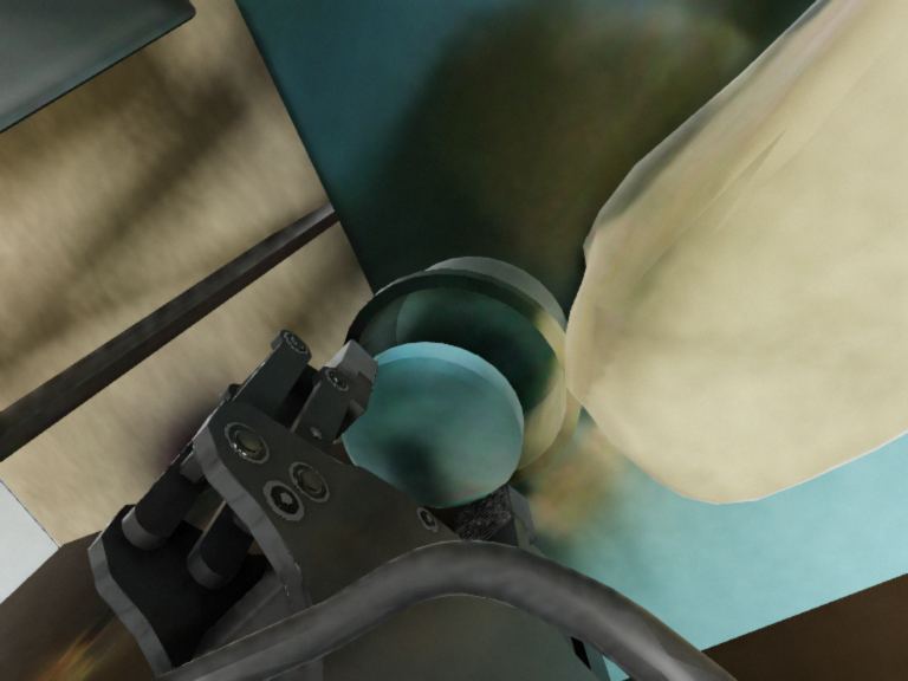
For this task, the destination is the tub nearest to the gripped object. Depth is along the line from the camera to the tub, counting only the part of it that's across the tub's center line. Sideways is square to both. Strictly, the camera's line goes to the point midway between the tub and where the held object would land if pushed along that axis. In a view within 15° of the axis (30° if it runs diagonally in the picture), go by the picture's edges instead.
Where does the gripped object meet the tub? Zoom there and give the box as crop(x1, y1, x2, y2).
crop(250, 140, 760, 650)
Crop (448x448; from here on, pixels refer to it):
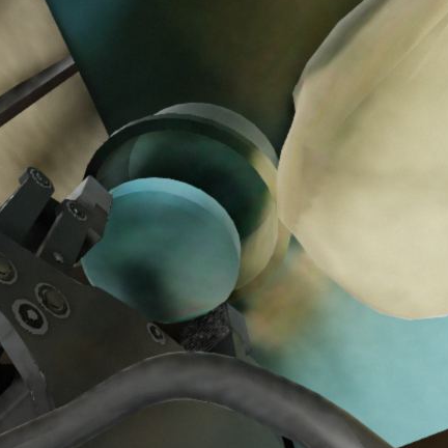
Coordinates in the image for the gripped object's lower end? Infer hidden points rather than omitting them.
(163, 242)
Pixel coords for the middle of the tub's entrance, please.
(181, 218)
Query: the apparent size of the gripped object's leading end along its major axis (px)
152
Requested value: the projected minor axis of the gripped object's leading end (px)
122
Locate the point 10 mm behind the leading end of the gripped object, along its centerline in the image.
(157, 263)
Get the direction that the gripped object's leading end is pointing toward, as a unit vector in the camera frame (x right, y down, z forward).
[0.16, -0.48, 0.86]
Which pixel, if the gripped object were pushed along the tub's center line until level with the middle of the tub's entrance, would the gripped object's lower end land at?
(188, 194)
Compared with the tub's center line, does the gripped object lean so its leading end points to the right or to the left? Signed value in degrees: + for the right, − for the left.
-6
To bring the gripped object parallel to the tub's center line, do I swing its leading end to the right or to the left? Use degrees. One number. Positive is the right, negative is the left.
6
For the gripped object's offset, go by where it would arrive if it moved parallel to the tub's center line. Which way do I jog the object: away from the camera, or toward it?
away
